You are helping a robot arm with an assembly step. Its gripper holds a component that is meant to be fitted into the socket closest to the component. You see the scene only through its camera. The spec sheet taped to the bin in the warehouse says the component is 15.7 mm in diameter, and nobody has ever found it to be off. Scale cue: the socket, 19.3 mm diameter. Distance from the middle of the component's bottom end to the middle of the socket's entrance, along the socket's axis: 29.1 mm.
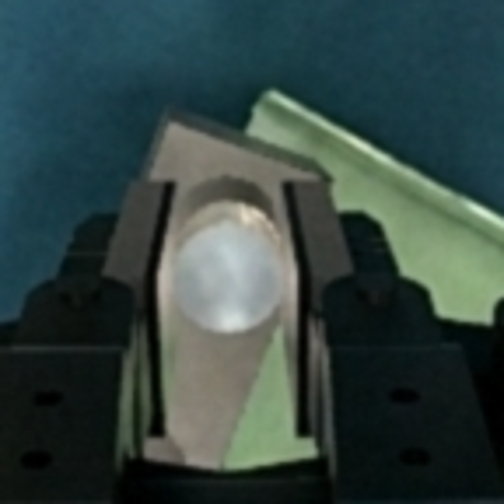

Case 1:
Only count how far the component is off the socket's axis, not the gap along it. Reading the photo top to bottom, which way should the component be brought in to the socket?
Toward the bottom

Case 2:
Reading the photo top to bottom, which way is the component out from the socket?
Toward the top

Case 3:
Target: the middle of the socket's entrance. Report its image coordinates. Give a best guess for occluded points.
(226, 230)

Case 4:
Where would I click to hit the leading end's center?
(227, 251)

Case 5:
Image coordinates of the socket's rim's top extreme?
(225, 176)

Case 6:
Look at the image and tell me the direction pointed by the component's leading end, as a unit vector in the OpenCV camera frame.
[-0.04, -0.10, 0.99]

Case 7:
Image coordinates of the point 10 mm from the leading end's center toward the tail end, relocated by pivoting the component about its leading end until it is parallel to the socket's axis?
(231, 267)

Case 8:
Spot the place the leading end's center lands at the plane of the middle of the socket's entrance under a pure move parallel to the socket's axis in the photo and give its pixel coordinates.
(216, 214)
